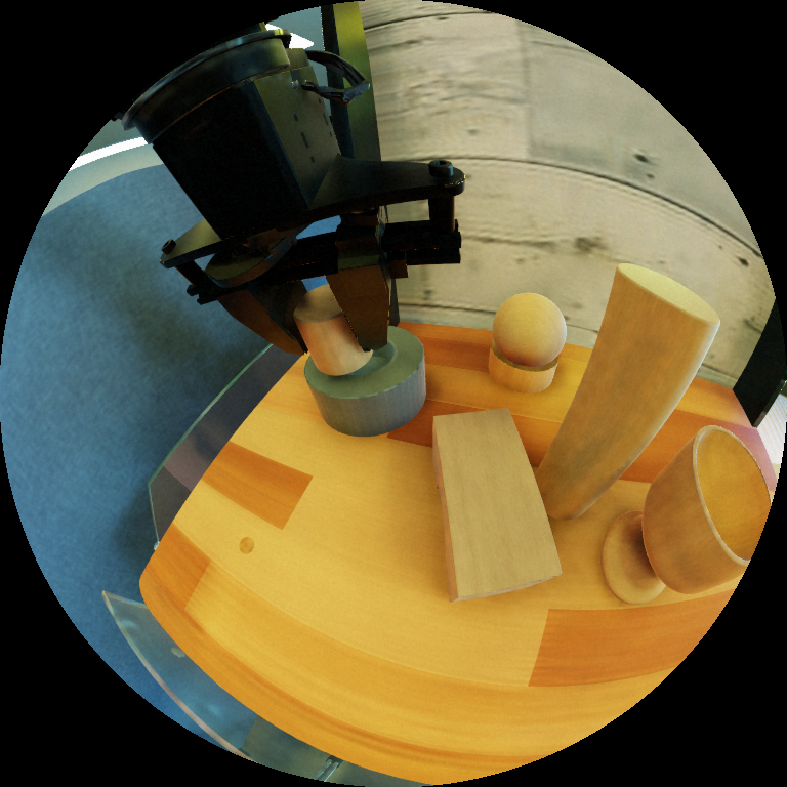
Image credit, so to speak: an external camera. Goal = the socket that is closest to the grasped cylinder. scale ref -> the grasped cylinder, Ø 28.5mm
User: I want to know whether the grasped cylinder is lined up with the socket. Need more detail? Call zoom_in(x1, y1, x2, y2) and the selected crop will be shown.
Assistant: zoom_in(260, 280, 420, 440)
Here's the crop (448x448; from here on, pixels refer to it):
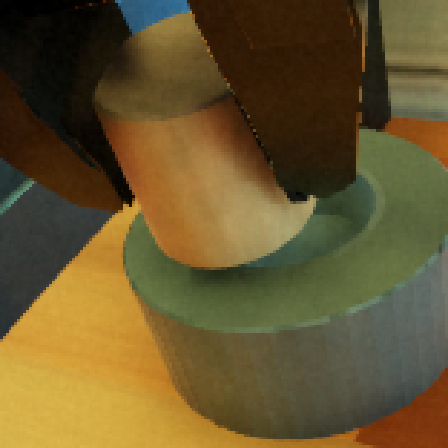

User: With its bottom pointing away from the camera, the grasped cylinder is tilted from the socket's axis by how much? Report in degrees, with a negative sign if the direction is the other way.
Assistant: +9

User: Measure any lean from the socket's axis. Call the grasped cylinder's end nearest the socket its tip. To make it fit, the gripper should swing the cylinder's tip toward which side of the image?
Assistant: Left

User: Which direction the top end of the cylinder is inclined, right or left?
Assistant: It is inclined to the left.

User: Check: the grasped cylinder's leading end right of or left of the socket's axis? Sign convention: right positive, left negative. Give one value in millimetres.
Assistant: -8.6

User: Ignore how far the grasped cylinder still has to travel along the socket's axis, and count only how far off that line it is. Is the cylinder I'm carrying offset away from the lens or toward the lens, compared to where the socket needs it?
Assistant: It's offset toward the lens.

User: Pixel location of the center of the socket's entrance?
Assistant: [286, 209]

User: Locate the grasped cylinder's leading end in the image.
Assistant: [233, 203]

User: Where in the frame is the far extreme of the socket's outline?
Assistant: [273, 165]

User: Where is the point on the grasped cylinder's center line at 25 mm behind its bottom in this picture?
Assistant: [190, 82]

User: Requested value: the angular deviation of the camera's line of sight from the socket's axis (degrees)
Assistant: 56°

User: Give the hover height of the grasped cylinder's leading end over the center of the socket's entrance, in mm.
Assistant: 7.5 mm

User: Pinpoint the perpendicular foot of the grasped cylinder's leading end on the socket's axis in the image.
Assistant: [278, 174]

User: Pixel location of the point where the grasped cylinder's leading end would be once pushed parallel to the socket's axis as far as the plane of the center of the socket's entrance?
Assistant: [242, 239]
